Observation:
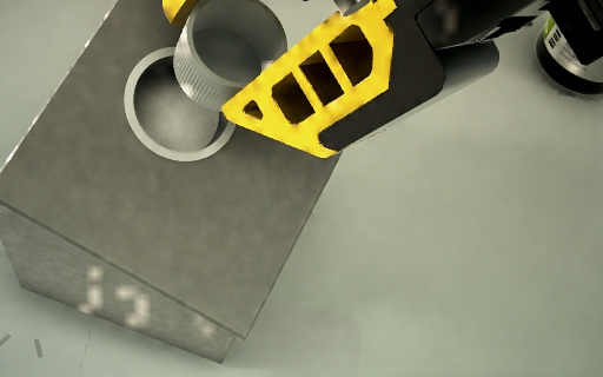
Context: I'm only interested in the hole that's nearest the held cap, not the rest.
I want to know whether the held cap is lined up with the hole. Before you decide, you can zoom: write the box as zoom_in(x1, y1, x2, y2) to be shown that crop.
zoom_in(60, 0, 300, 240)
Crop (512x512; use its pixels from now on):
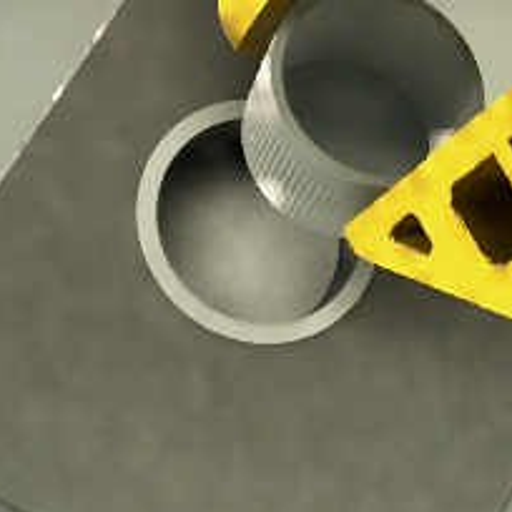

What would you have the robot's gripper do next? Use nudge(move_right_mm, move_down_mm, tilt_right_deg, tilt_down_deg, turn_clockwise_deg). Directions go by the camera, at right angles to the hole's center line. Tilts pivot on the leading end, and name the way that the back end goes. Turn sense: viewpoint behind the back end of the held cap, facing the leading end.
nudge(-6.9, 7.7, 3, 8, 0)

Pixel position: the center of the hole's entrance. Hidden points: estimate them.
(262,220)

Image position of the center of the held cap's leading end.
(340,146)

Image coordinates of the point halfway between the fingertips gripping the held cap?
(312,141)

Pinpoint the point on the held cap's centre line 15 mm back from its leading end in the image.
(369,99)

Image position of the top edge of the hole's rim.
(264,118)

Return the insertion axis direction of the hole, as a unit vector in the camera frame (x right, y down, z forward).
[-0.41, 0.10, 0.91]

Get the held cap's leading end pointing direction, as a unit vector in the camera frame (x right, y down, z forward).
[-0.35, 0.24, 0.91]

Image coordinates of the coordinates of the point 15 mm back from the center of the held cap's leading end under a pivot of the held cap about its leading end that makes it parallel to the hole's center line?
(376,115)

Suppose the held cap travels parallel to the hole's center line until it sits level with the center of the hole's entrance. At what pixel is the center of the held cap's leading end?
(310,172)

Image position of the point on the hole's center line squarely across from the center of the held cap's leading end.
(289,198)

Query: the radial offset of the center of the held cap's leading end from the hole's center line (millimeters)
10.3 mm
